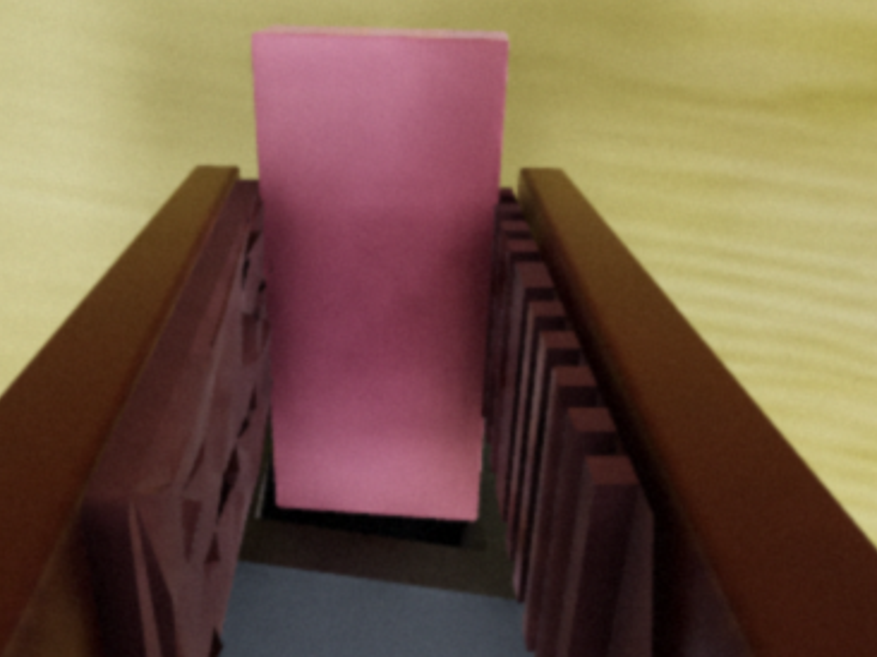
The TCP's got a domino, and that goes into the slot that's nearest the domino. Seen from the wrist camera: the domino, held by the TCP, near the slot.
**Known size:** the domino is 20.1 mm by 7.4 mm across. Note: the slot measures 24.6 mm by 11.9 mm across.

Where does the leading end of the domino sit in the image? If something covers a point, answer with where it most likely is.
[379, 493]
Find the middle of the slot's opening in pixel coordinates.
[373, 499]
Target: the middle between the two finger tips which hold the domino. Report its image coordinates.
[379, 283]
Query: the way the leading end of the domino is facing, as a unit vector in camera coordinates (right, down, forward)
[-0.02, 0.91, 0.41]
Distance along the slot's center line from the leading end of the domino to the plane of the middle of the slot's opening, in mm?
4.4 mm
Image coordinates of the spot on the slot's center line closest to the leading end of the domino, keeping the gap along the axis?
[380, 467]
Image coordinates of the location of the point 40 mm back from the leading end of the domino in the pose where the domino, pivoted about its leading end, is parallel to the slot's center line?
[465, 106]
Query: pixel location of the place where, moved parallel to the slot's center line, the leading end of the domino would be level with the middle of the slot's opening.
[372, 526]
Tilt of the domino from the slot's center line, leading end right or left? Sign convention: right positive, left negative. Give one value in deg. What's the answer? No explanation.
10
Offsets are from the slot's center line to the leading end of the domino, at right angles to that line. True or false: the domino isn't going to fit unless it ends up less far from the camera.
False
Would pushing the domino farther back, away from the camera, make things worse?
No
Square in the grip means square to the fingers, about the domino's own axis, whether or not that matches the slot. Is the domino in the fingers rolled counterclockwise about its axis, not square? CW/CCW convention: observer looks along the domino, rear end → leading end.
No
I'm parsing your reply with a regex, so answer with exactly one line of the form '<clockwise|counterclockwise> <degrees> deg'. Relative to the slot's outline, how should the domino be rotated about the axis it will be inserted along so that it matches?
counterclockwise 6 deg
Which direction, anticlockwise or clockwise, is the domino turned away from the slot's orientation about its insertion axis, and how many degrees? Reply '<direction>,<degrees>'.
clockwise,6
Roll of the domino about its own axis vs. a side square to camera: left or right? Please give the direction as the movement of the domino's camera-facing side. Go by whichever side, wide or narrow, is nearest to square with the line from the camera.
Left
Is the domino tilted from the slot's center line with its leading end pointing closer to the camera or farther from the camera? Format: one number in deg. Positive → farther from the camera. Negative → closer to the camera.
1
